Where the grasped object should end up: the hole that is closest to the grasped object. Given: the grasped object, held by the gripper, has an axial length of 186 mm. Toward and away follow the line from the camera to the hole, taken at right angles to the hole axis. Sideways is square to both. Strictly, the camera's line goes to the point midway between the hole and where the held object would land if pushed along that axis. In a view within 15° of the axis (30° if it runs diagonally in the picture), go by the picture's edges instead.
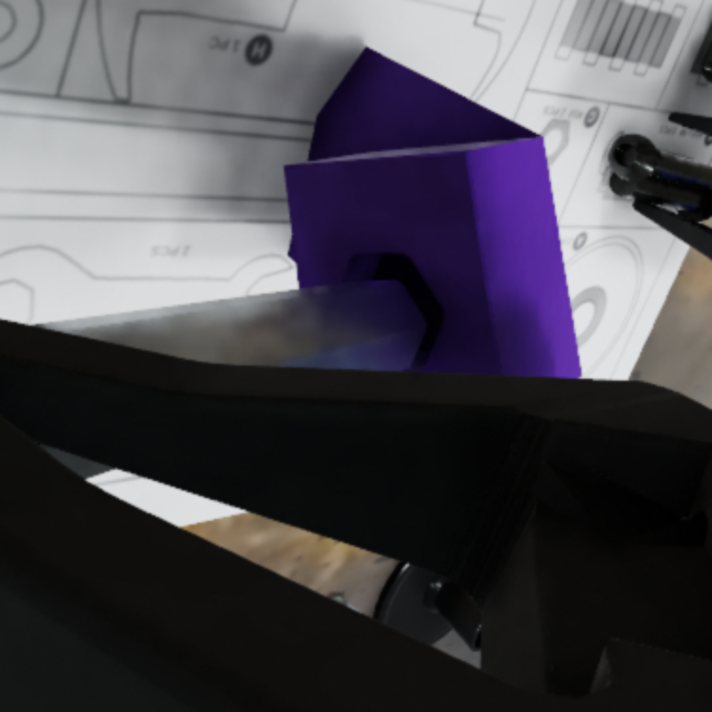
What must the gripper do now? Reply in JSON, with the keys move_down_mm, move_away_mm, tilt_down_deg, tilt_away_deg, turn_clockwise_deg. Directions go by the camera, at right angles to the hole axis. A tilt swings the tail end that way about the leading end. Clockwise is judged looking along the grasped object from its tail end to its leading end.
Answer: {"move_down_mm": -2.0, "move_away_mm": -0.2, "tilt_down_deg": 5, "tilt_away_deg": 8, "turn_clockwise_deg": 0}
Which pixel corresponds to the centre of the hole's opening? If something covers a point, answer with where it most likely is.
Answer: (386, 310)
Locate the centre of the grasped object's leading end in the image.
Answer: (382, 323)
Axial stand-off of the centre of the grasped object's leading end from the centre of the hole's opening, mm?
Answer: 3.0 mm
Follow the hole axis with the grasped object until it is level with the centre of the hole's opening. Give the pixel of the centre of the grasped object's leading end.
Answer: (390, 320)
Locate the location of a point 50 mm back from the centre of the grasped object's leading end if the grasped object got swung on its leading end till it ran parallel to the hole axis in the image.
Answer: (217, 397)
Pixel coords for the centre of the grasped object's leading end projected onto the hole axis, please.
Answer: (378, 313)
